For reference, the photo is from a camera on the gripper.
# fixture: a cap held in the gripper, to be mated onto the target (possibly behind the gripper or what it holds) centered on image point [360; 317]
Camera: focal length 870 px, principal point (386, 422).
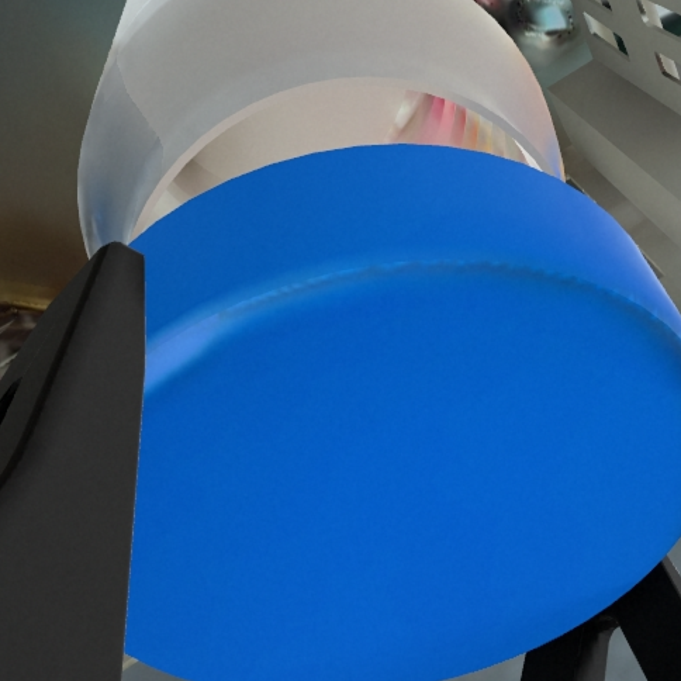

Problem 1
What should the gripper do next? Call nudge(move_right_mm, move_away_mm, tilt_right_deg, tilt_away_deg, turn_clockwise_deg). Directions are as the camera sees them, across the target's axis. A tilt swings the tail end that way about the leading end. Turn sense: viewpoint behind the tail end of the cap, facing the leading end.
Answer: nudge(2.9, 0.8, 3, -10, 0)
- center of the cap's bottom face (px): (371, 423)
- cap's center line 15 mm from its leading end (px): (391, 514)
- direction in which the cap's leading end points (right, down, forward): [-0.17, -0.71, 0.68]
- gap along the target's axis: 28.5 mm
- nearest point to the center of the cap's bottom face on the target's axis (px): (394, 422)
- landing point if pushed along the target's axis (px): (341, 318)
